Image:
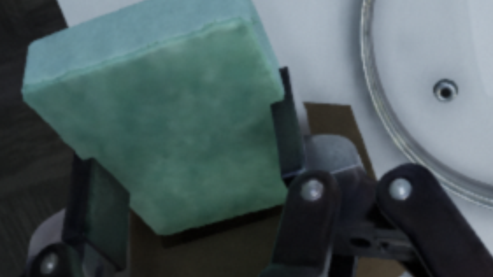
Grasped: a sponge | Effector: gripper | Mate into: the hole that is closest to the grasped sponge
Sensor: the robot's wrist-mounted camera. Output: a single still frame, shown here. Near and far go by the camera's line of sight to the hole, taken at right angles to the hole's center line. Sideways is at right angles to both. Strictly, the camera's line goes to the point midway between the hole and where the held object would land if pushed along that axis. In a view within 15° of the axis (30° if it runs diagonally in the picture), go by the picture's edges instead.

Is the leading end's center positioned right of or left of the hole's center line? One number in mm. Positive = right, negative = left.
-0.5

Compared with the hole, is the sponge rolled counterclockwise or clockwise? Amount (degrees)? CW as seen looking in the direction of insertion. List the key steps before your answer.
Across its leading end, its midline runs from (166, 218) to (319, 174)
Matched to the hole, that would run from (166, 220) to (318, 171)
So it's rolled about 2° clockwise
So: Clockwise, 2°

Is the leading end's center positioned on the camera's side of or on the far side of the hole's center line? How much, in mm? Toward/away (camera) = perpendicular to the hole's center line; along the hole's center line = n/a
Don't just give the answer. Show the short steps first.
Leading end at (240, 196), hole at (245, 200)
Gap along the axis ≈ 0.9 mm
Pushed straight in, it lands at (241, 198)
Its miss has a component of 3.8 px away from the camera
Scale that way ≈ 2.29 px/mm
Offset = 3.8 / 2.29 = 1.7 mm
So: Far side, 1.7 mm
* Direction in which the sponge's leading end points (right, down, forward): [0.32, 0.59, 0.74]
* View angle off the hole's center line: 38°
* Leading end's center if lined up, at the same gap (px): (244, 199)
